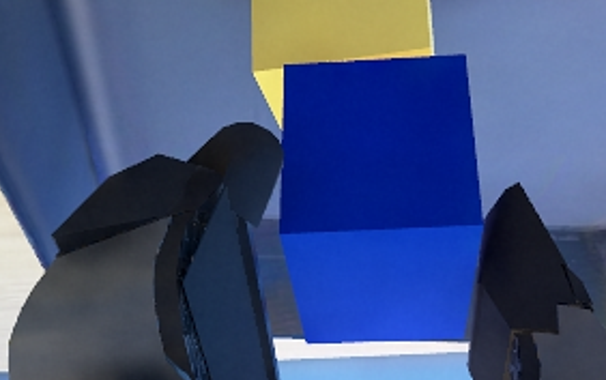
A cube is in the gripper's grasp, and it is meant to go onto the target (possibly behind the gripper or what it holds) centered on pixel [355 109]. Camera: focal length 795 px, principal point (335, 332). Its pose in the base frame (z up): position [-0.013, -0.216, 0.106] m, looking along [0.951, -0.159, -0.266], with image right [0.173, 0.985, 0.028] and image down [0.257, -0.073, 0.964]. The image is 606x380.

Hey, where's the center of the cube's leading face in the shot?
(376, 136)
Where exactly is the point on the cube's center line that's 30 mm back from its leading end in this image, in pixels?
(382, 292)
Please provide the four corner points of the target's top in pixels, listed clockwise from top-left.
(251, 72), (432, 47), (442, 141), (294, 158)
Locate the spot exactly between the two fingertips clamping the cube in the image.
(380, 230)
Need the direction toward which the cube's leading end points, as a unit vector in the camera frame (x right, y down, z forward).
[-0.01, -0.90, 0.43]
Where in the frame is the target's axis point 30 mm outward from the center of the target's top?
(361, 277)
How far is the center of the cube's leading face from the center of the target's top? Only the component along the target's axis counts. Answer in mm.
4 mm
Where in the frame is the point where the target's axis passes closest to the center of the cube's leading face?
(355, 132)
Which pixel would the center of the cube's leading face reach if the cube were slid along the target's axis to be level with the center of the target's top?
(375, 114)
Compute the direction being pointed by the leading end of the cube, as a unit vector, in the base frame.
[0.18, -0.01, -0.98]
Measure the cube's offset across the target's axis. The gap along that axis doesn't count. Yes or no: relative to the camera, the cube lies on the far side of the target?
Yes
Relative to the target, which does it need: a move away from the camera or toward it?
toward
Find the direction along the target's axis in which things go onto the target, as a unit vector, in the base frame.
[0.00, 0.00, -1.00]
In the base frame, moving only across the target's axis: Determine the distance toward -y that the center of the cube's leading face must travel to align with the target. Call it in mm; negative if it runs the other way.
3
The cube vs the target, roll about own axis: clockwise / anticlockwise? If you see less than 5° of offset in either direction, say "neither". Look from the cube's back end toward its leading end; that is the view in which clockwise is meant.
Clockwise
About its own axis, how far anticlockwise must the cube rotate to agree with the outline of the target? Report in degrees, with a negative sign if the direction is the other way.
7
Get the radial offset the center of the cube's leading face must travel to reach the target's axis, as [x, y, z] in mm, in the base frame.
[-2.3, -3.2, 0.0]
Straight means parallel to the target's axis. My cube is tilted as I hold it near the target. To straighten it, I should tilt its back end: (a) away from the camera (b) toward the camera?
a
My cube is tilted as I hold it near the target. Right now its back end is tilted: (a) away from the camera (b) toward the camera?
b
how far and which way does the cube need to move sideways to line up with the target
3 mm left
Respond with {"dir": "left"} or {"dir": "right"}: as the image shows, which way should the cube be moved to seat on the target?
{"dir": "left"}
